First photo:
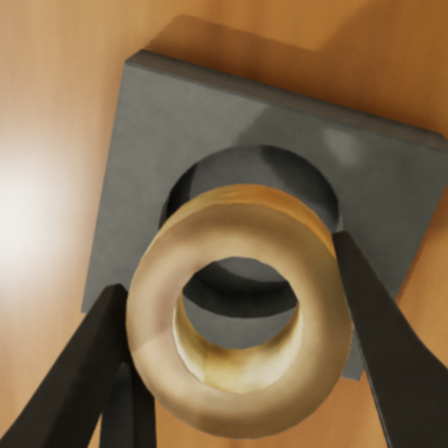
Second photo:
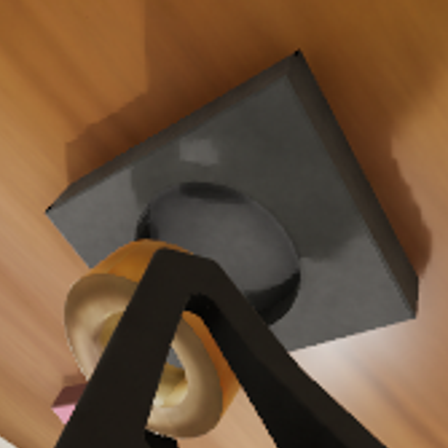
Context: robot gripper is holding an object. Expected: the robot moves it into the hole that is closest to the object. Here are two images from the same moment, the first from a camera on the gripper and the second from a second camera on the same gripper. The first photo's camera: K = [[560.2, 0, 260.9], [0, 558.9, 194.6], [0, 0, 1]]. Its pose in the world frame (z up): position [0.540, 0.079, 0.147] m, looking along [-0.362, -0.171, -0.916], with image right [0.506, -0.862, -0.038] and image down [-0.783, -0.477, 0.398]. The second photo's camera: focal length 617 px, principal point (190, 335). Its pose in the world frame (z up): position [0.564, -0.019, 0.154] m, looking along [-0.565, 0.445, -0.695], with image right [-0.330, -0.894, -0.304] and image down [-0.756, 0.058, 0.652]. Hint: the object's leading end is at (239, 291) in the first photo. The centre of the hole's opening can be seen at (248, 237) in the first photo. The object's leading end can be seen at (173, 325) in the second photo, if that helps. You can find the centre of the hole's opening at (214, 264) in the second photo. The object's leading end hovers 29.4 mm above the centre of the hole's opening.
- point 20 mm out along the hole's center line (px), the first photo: (243, 278)
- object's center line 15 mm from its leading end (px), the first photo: (229, 321)
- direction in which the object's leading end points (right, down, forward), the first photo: [0.08, -0.20, 0.98]
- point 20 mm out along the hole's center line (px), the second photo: (193, 308)
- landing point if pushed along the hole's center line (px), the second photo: (207, 259)
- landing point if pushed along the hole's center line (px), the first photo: (247, 228)
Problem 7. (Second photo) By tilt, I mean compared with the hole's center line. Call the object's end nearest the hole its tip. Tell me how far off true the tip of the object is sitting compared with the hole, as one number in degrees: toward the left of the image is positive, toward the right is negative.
-11.9°
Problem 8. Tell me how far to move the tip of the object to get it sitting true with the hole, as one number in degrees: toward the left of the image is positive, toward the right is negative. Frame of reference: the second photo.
11.9°
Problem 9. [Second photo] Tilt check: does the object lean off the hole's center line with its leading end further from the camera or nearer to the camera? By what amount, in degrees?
further, 1.7 deg
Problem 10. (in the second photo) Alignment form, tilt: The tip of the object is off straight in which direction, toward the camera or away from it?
The tip is off straight by 1.7° away from the camera.
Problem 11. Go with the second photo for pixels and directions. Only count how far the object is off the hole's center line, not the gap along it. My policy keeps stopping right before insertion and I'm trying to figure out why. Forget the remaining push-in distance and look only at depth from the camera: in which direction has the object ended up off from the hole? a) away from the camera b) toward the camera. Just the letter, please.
b
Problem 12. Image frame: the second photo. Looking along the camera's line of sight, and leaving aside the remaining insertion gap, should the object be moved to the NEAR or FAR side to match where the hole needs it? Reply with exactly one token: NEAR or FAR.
FAR
